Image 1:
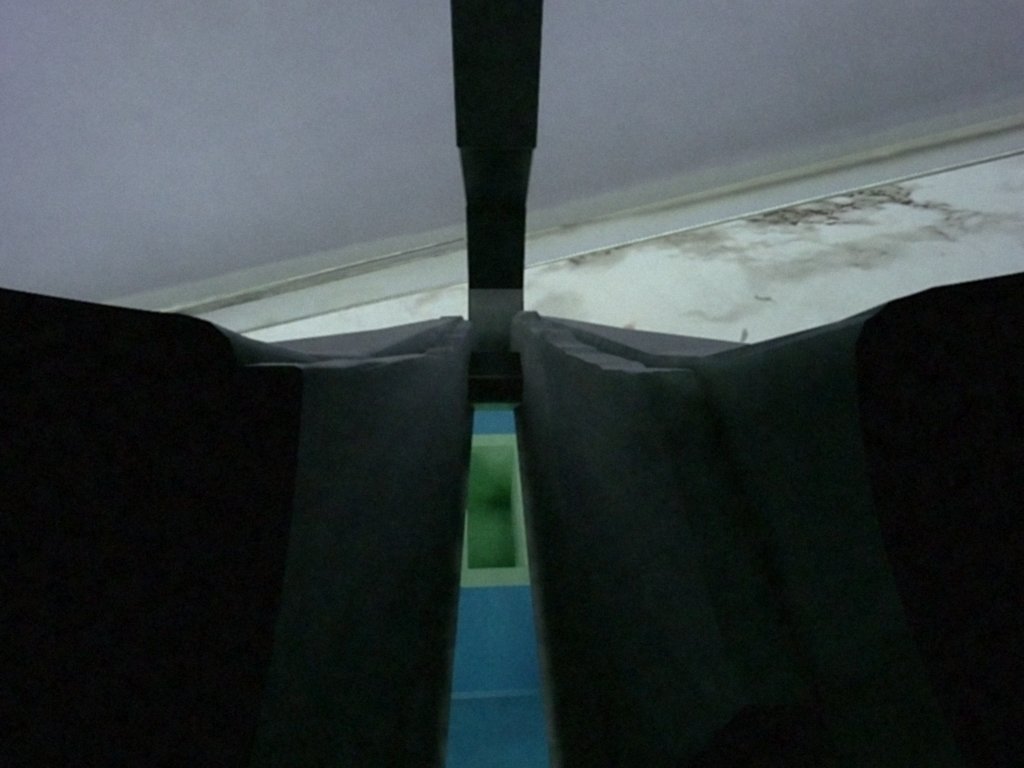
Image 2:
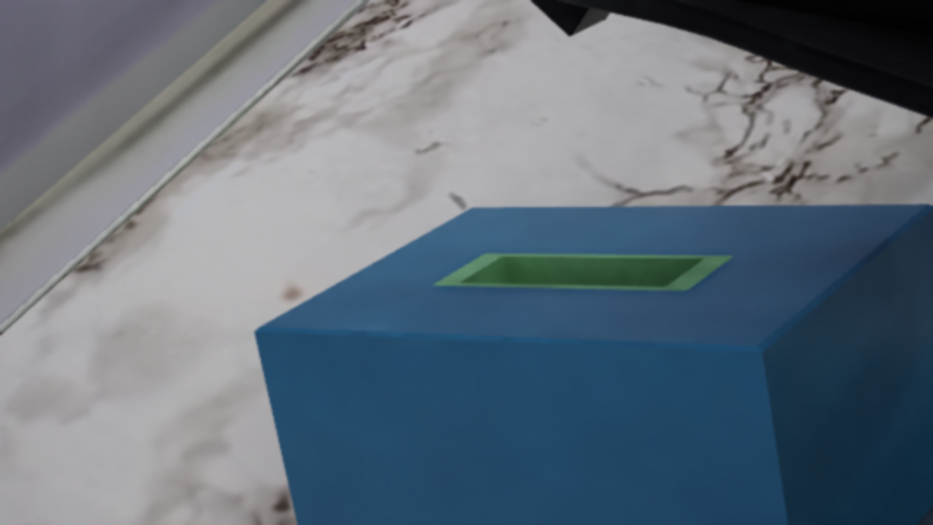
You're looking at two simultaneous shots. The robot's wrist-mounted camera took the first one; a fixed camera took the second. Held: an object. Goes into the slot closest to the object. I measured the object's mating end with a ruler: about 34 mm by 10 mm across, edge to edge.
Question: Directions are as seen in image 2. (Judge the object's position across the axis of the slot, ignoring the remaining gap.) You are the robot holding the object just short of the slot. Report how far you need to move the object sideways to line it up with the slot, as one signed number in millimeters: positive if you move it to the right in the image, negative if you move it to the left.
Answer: -7.2 mm
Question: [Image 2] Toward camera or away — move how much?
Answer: 5.1 mm away from the camera.
